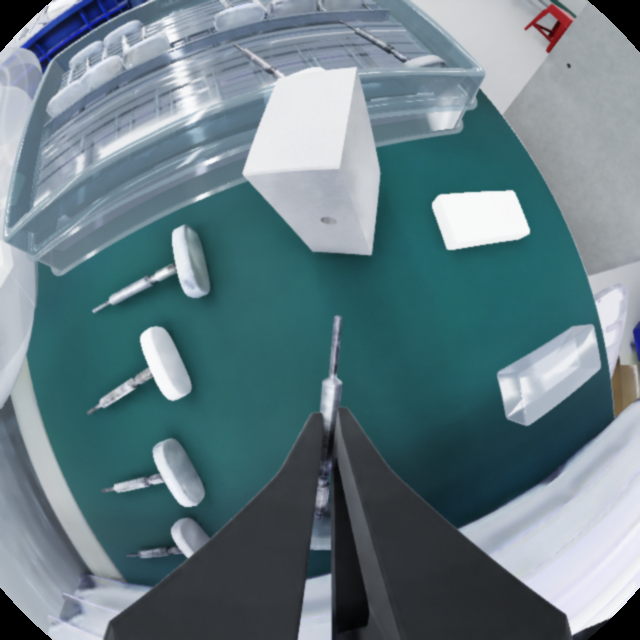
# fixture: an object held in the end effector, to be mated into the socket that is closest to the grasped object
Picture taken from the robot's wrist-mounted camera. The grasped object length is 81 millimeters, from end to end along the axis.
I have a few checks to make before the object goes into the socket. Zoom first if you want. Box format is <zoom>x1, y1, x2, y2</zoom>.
<zoom>200, 90, 550, 440</zoom>
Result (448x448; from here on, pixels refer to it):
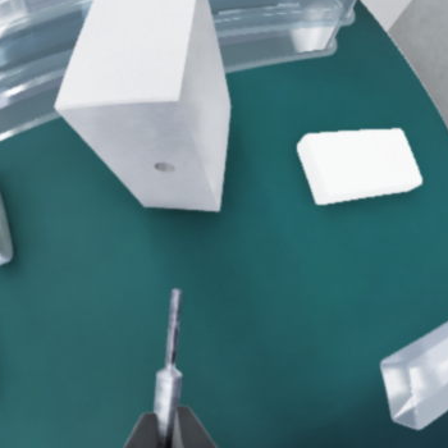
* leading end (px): [176, 289]
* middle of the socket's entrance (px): [164, 167]
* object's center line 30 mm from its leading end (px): [165, 417]
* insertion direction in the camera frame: [0.16, -0.98, 0.09]
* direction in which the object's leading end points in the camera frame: [0.08, -0.99, -0.09]
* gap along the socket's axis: 37.0 mm
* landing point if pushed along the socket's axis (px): [198, 138]
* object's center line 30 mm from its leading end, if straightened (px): [155, 424]

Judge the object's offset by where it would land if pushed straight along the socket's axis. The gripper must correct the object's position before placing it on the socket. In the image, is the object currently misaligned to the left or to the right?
To the right

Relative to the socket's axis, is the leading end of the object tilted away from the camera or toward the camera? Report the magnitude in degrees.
toward, 11°

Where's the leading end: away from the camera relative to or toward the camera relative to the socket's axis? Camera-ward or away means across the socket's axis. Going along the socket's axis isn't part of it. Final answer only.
toward

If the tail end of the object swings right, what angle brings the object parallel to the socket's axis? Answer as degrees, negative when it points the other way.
-4

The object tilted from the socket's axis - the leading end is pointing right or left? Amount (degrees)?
left, 4°
